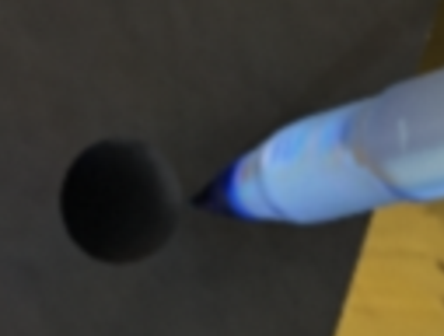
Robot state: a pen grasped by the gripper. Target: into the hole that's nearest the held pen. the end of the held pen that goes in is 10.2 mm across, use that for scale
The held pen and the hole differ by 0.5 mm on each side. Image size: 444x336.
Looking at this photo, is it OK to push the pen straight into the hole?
No. Shift the pen 0.002 m toward the top of the picture and 0.006 m to the near side. Then guide it straight in.
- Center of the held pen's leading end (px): (191, 204)
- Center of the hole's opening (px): (123, 199)
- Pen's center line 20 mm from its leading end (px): (343, 161)
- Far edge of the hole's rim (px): (179, 184)
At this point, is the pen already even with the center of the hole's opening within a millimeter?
Yes
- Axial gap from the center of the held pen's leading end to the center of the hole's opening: 0.001 m
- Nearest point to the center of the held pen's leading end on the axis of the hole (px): (127, 198)
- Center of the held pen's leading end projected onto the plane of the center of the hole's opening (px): (187, 205)
